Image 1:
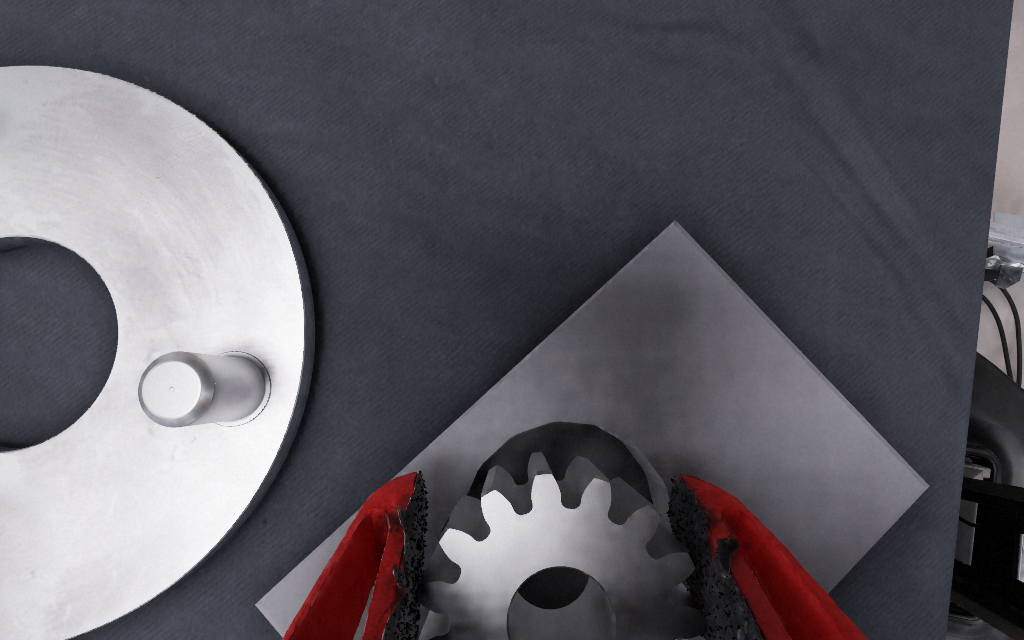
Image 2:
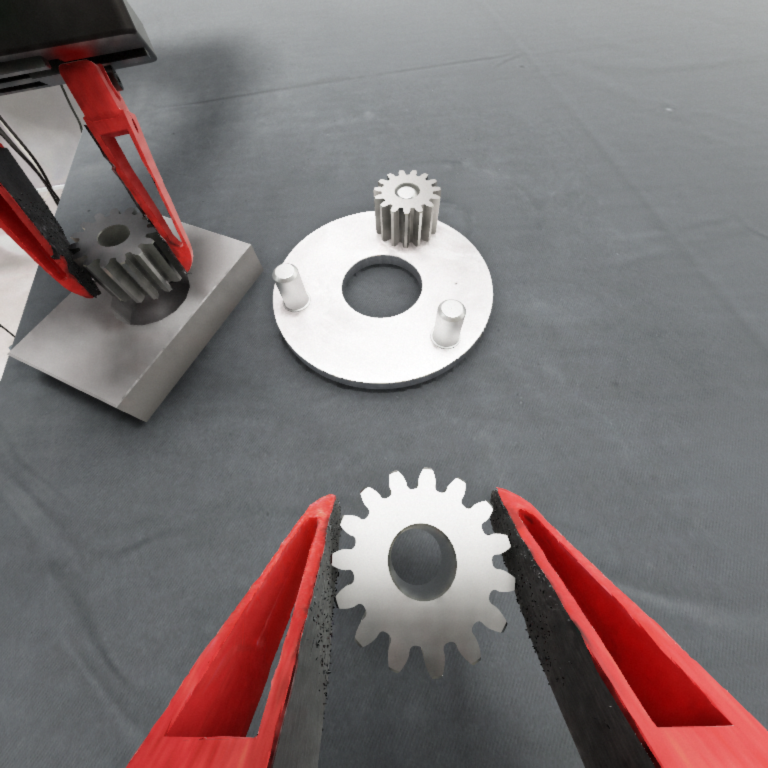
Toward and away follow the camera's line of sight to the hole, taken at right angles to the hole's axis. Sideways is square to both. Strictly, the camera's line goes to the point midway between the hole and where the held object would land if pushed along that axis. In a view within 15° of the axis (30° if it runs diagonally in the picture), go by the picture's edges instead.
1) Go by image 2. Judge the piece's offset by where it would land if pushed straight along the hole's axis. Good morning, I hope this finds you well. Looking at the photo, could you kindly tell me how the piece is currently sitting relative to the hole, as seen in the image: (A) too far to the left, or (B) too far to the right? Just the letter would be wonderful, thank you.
B

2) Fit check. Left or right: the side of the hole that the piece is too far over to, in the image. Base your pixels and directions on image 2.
Right

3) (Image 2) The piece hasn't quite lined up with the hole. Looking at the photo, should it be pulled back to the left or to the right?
It should be pulled back to the left.

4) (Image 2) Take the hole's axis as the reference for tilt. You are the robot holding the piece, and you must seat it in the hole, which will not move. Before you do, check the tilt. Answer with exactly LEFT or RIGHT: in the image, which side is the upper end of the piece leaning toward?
RIGHT

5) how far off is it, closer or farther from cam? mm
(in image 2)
farther, 1.5 mm

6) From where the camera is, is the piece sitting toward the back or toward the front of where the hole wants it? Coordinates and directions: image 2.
back

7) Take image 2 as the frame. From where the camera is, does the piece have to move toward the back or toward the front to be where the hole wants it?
front
